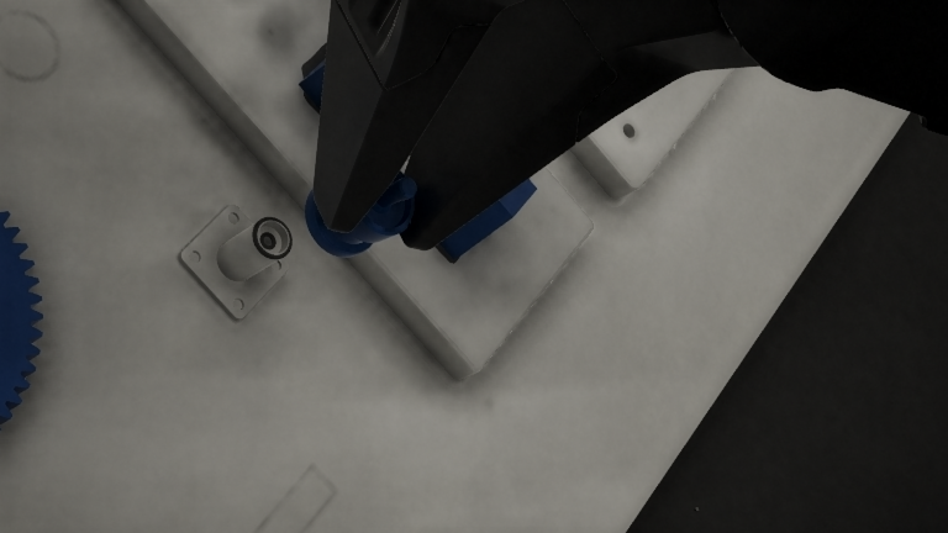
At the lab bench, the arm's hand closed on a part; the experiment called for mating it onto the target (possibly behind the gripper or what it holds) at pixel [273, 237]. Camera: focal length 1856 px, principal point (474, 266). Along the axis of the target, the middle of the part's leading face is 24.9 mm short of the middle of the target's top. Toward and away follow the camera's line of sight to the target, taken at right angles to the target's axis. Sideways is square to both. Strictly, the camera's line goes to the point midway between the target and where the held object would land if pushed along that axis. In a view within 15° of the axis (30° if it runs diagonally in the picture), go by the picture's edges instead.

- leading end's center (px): (337, 218)
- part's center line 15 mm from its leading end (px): (385, 197)
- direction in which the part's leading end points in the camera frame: [-0.60, 0.22, 0.77]
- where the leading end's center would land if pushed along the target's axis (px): (271, 258)
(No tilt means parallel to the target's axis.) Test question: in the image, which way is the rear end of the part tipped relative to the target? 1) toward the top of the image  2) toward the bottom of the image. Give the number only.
2
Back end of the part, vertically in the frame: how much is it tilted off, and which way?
4°, down
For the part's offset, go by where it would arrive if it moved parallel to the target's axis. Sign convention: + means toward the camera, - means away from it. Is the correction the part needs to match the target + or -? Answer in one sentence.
The correction is -.
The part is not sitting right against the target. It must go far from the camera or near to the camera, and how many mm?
Far from the camera, by 3 mm.
